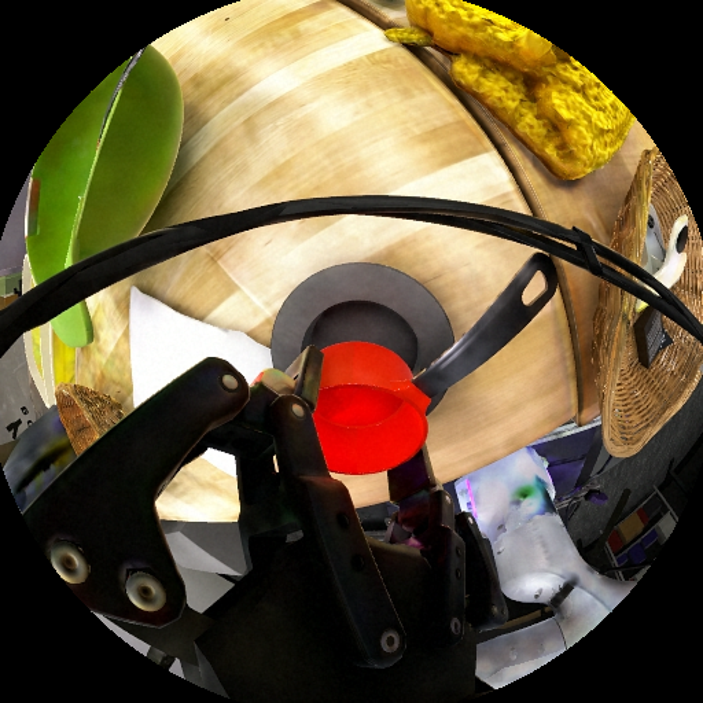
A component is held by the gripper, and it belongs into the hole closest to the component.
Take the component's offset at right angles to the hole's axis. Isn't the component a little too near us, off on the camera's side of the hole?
No

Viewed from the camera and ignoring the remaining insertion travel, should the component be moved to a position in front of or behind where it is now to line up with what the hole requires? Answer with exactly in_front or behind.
in_front

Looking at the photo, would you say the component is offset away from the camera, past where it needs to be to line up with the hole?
Yes

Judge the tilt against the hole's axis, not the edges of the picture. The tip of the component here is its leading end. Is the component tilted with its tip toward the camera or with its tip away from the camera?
It's tilted 10.8° with its tip toward the camera.

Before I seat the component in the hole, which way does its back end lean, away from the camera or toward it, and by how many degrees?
Away from the camera, by 10.8 degrees.

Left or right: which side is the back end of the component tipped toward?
Right

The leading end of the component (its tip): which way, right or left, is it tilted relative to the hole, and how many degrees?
Left, 10.1°

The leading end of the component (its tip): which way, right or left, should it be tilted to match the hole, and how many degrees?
Right, 10.1°
